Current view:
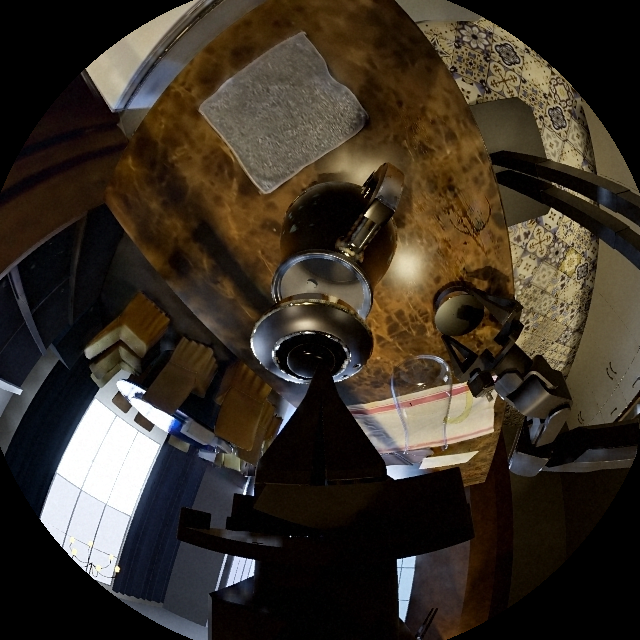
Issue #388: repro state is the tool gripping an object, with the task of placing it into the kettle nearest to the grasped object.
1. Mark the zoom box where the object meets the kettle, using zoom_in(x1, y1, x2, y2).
zoom_in(200, 190, 420, 410)
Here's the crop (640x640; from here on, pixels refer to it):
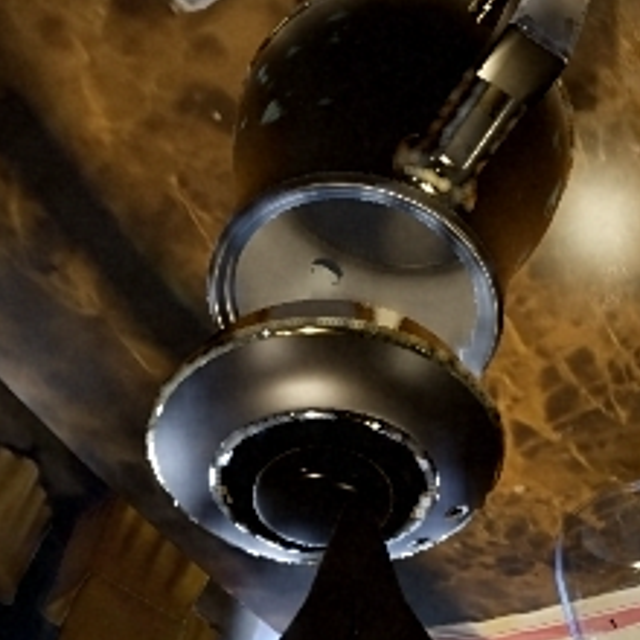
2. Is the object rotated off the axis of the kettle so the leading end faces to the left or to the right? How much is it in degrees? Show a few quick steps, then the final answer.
Leading end at (327, 419)
20 mm back along its center line: (324, 485)
If it were straight, that would be at (309, 484)
The difference has a component of 14.2 px to the right
At about 4.65 px/mm, that's 14.2 / 4.65 = 3.1 mm
Its tail end leans asin(3.1 / 20) = 9° that way, so its leading end points to the left
Answer: Left, 9°
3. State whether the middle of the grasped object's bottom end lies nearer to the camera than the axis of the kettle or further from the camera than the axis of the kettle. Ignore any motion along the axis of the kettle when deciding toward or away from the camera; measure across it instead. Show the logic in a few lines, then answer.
Leading end at (327, 419), kettle at (350, 317)
Gap along the axis ≈ 52.3 mm
Pushed straight in, it lands at (363, 293)
Its miss has a component of 26.2 px nearer to the camera
Scale that way ≈ 2.7 px/mm
Offset = 26.2 / 2.7 = 9.7 mm
Answer: Nearer
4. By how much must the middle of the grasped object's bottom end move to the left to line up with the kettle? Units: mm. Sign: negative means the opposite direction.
1.7
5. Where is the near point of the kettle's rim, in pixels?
(384, 196)
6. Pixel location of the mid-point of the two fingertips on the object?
(359, 515)
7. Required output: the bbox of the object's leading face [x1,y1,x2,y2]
[180, 296, 476, 509]
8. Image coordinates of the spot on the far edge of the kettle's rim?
(323, 411)
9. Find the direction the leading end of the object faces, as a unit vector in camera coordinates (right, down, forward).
[0.02, -0.66, 0.75]
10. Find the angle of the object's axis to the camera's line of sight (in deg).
45°
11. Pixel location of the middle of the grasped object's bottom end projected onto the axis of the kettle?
(313, 443)
